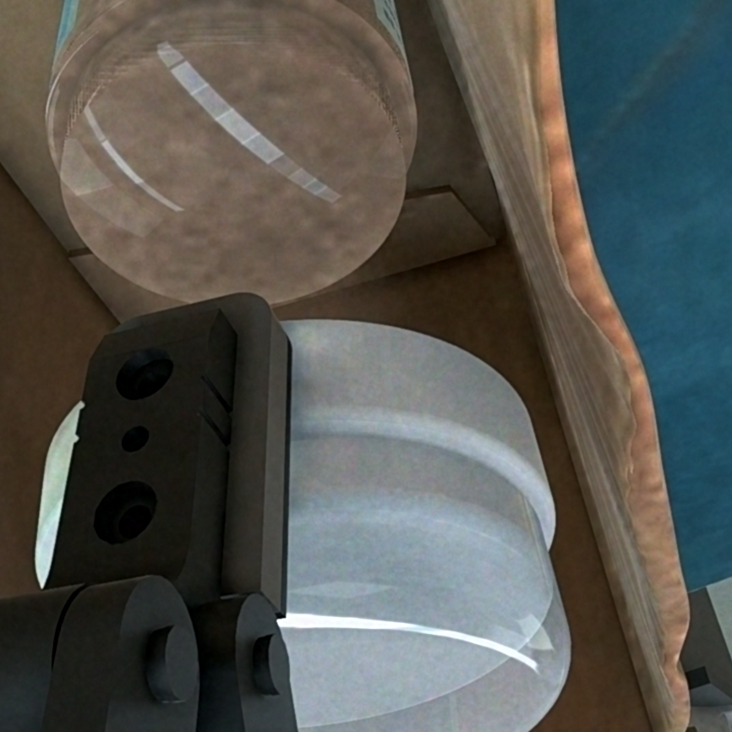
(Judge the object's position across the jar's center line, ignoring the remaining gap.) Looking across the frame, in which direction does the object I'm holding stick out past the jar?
To the right.
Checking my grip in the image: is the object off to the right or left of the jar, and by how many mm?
Right, 7.4 mm
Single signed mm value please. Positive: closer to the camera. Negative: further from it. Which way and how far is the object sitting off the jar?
-7.0
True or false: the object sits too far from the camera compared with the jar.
True
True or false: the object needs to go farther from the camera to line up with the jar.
False
